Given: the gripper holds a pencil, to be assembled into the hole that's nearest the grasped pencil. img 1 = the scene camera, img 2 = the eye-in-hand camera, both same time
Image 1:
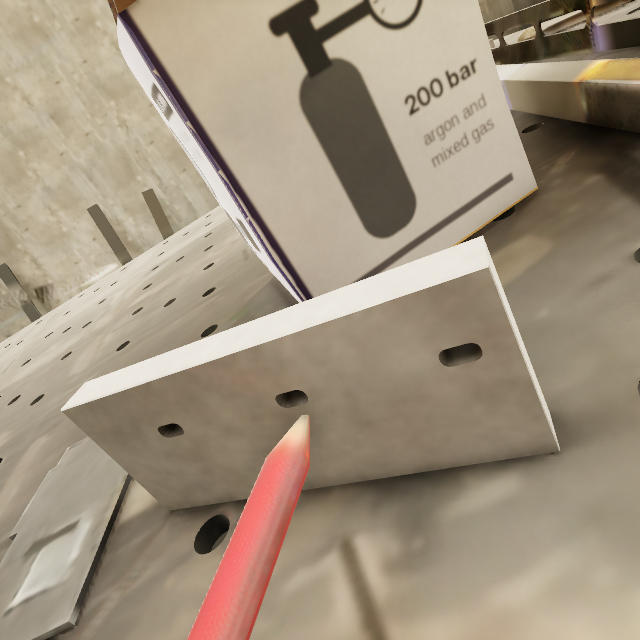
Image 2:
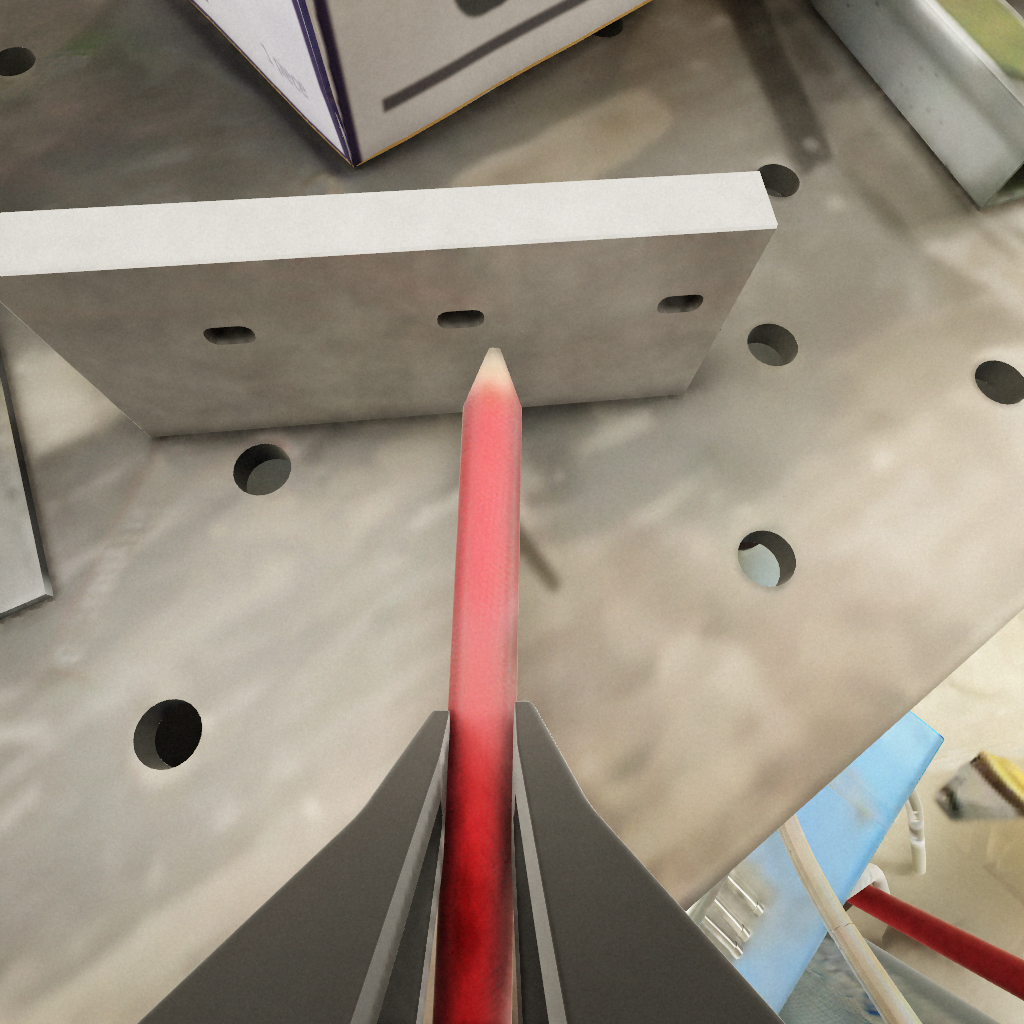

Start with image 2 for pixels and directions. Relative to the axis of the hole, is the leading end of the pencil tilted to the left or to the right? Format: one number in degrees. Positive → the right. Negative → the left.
8

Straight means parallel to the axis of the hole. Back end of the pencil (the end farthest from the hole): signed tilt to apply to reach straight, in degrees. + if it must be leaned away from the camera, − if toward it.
-2°

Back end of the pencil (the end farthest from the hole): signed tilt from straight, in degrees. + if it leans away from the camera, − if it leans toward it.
2°

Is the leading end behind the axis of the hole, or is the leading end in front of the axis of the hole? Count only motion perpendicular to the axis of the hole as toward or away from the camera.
behind

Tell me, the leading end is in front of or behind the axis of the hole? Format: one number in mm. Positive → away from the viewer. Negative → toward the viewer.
0.9
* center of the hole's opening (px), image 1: (291, 399)
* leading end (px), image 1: (305, 416)
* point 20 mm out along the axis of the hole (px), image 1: (272, 452)
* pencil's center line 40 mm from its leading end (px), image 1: (247, 562)
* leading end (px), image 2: (494, 349)
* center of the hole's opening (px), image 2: (460, 319)
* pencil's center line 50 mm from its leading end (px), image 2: (487, 566)
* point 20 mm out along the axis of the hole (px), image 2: (468, 395)
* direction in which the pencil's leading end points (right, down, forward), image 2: [0.02, -0.95, 0.31]
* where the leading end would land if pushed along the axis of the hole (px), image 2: (490, 318)
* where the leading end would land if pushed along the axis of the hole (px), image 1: (311, 395)
